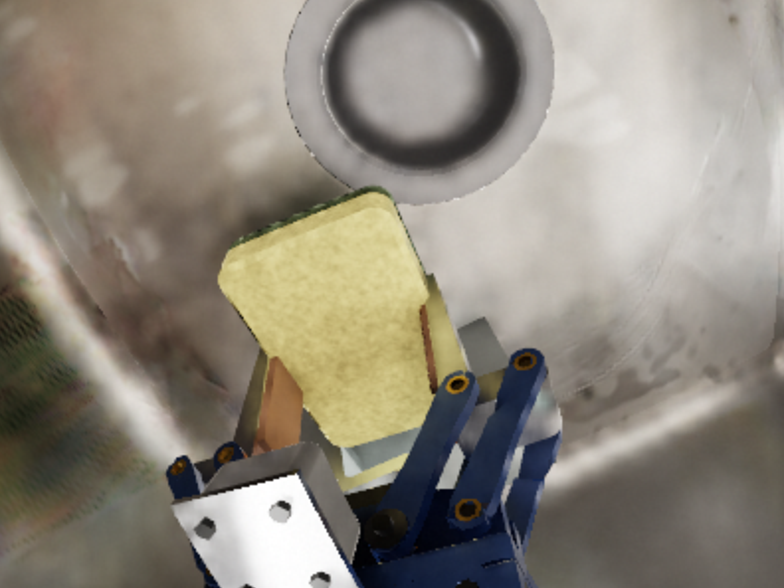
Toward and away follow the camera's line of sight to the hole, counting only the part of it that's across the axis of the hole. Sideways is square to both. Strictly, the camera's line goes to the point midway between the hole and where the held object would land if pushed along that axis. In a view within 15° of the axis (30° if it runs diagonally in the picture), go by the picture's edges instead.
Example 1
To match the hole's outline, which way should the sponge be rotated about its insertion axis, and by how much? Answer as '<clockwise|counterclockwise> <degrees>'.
counterclockwise 8
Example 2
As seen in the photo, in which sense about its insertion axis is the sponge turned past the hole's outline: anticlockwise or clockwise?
clockwise
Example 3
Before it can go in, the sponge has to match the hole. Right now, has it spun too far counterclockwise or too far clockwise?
clockwise
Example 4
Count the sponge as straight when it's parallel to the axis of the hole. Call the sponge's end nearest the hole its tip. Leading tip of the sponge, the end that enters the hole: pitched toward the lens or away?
Away
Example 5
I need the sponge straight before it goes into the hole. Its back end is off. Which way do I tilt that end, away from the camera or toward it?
Away from the camera.
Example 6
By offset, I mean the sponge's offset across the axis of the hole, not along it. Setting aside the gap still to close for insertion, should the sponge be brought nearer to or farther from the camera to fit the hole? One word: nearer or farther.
nearer
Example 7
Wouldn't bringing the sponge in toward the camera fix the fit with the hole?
Yes
